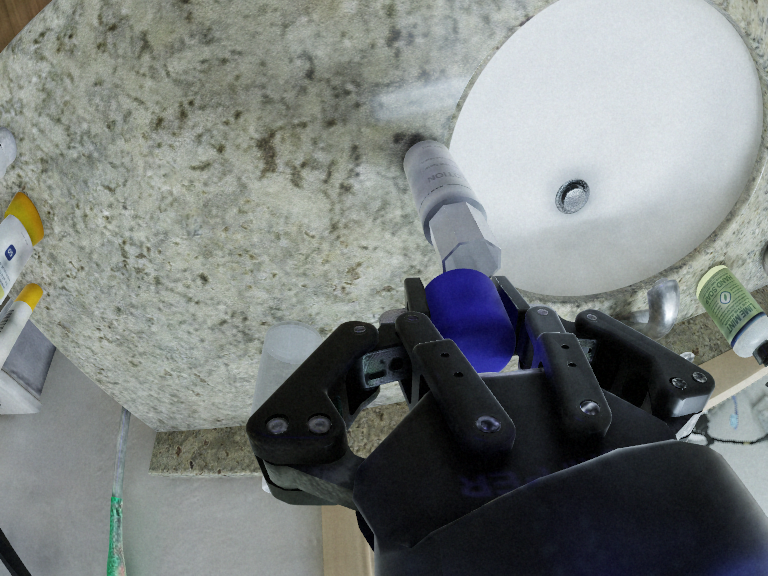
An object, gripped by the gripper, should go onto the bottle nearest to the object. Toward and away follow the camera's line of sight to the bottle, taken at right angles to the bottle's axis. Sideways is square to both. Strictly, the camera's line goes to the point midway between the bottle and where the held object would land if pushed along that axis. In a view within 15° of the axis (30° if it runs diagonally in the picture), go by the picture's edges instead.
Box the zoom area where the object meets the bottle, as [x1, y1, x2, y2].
[320, 180, 540, 400]
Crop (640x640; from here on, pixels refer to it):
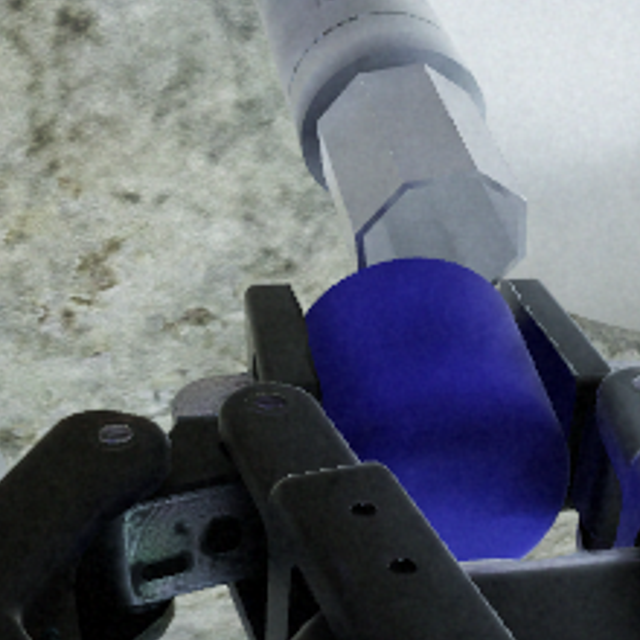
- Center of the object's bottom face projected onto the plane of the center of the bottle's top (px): (383, 295)
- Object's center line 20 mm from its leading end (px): (428, 441)
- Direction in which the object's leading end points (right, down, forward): [-0.01, -0.55, 0.84]
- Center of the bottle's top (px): (443, 247)
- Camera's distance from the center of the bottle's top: 17.2 cm
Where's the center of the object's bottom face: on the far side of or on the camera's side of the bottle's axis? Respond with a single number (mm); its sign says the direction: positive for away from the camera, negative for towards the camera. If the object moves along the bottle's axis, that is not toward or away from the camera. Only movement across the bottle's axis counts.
+5.4
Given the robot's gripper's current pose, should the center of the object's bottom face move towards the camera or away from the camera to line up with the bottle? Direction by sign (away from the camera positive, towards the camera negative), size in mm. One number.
-5.4
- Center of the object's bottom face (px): (404, 358)
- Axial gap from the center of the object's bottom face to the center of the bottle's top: 14.5 mm
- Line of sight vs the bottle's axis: 43°
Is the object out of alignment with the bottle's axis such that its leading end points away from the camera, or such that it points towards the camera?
Away
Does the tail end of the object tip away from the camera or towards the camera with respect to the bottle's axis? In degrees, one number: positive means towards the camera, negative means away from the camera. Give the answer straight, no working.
+11
